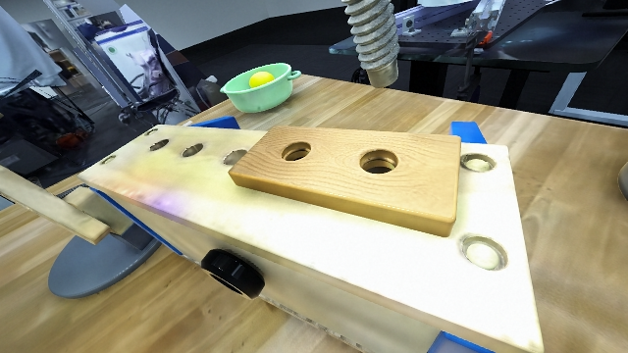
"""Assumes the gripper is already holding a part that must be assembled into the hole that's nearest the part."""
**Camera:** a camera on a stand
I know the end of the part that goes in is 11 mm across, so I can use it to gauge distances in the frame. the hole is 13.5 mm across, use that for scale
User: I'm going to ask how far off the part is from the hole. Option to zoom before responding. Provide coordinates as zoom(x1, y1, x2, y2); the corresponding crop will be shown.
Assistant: zoom(280, 0, 520, 240)
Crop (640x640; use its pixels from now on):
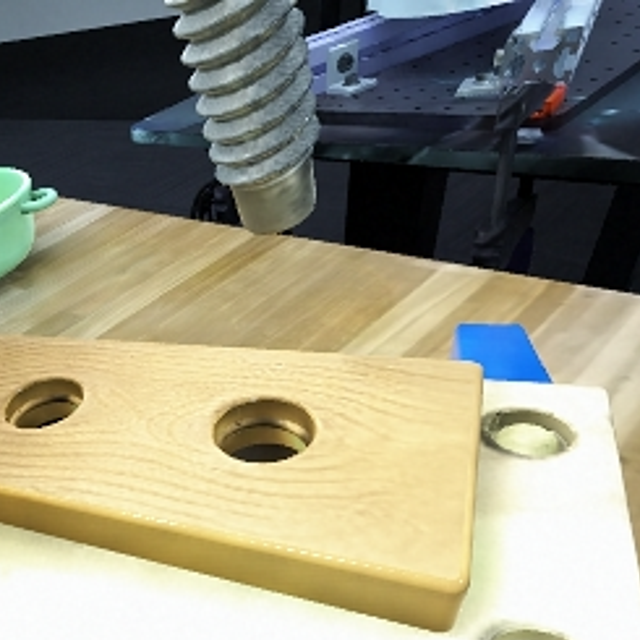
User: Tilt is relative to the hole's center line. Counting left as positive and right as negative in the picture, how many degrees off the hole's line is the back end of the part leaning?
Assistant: 10°
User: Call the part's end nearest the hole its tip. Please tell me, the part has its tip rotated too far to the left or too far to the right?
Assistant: Too far to the right.
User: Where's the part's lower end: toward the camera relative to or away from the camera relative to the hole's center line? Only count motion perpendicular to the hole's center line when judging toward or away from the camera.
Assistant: away
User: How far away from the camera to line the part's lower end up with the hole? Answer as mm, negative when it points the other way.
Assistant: -8.9
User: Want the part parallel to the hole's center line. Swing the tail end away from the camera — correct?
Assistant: yes
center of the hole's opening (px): [262, 428]
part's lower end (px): [279, 215]
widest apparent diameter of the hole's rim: 103 px
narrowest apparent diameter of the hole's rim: 63 px
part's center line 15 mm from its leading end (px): [250, 81]
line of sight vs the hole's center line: 50°
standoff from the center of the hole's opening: 25.3 mm
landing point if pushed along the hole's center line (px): [281, 388]
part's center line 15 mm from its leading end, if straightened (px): [277, 65]
